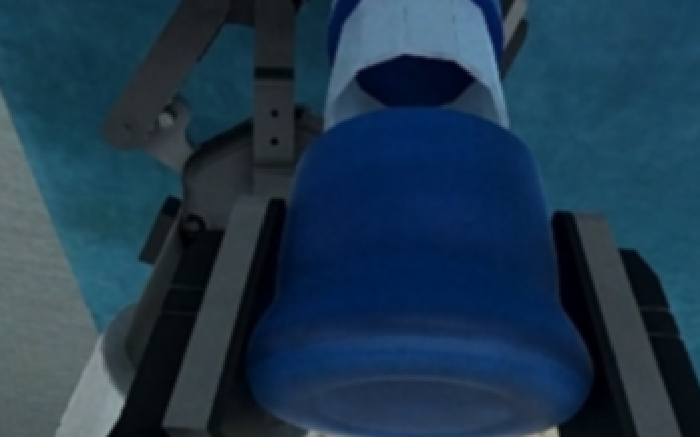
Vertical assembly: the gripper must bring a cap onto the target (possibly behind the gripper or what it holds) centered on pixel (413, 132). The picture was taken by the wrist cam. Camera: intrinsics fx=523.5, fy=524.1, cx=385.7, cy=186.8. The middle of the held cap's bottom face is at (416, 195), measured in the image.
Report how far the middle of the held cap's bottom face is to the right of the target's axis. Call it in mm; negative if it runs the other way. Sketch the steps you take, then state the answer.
Leading end at (416, 195), target at (413, 132)
Gap along the axis ≈ 19.5 mm
Pushed straight on, it lands at (416, 132)
Its miss has a component of 2.5 px to the right
Scale that way ≈ 4.7 px/mm
Offset = 2.5 / 4.7 = 0.5 mm
Final answer: 0.5
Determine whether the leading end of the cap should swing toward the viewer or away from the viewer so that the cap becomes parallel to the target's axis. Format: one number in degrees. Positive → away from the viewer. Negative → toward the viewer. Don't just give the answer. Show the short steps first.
If it were straight, the cap would be seen about 43° from end-on
It's seen about 53° from end-on
Its tail end leans 53 - 43 = 10° away from the viewer, so its leading end points toward the viewer
Final answer: 10
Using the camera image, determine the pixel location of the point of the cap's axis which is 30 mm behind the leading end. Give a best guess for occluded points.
(414, 355)
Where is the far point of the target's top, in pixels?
(413, 199)
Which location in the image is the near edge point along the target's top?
(414, 46)
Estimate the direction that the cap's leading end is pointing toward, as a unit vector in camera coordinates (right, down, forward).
[0.04, -0.79, 0.61]
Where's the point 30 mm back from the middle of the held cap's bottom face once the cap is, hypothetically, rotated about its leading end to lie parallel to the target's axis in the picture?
(415, 339)
